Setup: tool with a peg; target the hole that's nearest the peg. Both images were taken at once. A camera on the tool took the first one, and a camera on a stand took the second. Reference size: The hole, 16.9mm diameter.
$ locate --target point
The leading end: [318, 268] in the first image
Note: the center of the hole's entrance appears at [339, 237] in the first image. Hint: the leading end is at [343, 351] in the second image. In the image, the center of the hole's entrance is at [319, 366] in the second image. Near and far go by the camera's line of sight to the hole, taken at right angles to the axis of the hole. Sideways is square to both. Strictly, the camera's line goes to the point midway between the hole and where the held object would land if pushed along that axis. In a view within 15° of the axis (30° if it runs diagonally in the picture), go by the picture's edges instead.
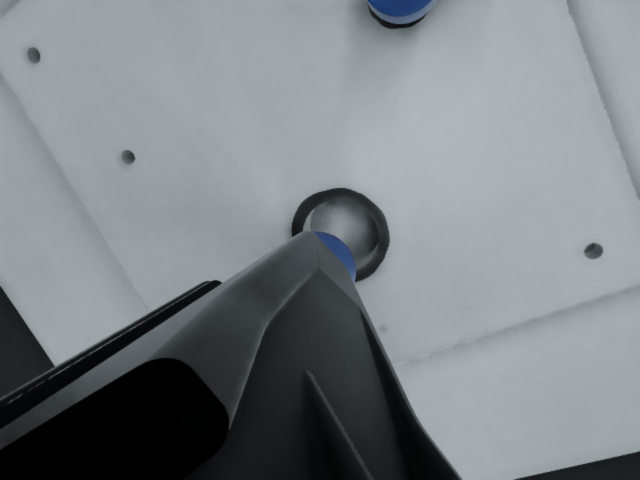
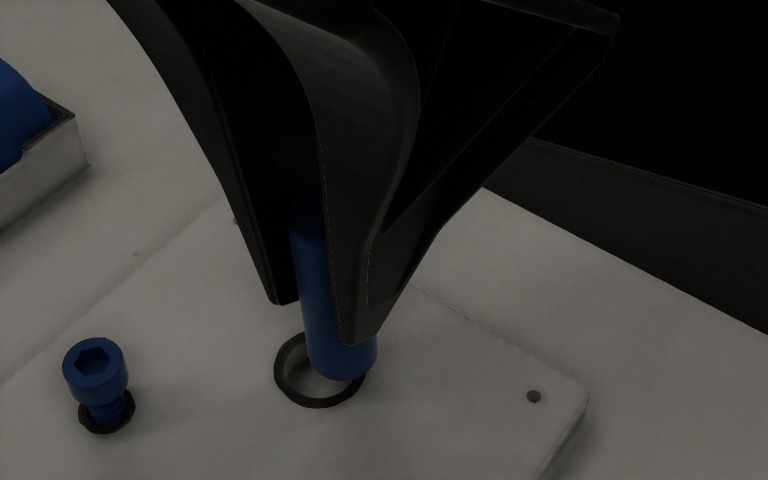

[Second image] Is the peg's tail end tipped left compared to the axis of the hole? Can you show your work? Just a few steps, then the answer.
Leading end at [343, 351]
10 mm back along its center line: [340, 327]
If it were straight, that would be at [343, 326]
The difference has a component of 2.4 px left
At about 4.52 px/mm, that's 2.4 / 4.52 = 0.5 mm
Its tail end leans asin(0.5 / 10) = 3° that way, so its leading end points right
So: Yes
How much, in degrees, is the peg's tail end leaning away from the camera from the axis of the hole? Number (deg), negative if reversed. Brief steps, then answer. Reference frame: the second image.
If it were straight, the peg would be seen about 34° from end-on
It's seen about 31° from end-on
Its tail end leans 34 - 31 = 3° closer to the camera, so its leading end points farther from the camera
So: -3
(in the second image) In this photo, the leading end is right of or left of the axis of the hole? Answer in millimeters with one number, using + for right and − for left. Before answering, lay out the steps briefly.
Leading end at [343, 351], hole at [319, 366]
Gap along the axis ≈ 7.8 mm
Pushed straight in, it lands at [343, 369]
Its miss has a component of 23.3 px right
Scale that way ≈ 4.24 px/mm
Offset = 23.3 / 4.24 = 5.5 mm
So: 5.5
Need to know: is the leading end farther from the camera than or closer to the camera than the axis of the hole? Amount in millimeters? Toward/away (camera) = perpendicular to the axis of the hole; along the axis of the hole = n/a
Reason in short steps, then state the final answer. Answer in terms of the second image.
The second image: leading end at [343, 351], hole at [319, 366]
The first image: leading end at [318, 268], hole at [339, 237]
Let g be the gap along the axis, d the offset away from the second image's camera, and s the offset to the right in the second image
s ≈ 5.5 mm
In the second image it looks 3.3 mm out along the axis: 0.54 g + 0.84 d - 0.02 s = 3.3
In the first image it looks -0.8 mm across the axis (right is positive): 1.0 d + 0.04 s = -0.8
Solving: g = 7.9 mm, d = -1.0 mm
So: Closer, 1.0 mm
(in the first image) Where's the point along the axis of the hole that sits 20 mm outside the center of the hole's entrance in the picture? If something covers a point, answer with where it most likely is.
[322, 269]
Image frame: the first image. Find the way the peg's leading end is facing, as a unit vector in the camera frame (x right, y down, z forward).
[0.22, -0.23, 0.95]
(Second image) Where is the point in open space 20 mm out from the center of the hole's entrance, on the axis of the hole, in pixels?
[318, 317]
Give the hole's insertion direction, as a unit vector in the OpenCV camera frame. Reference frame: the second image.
[-0.03, 0.65, 0.76]
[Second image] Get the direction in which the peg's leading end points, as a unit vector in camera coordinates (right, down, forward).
[0.02, 0.61, 0.79]
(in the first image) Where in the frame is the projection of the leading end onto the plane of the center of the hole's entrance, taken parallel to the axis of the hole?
[325, 255]
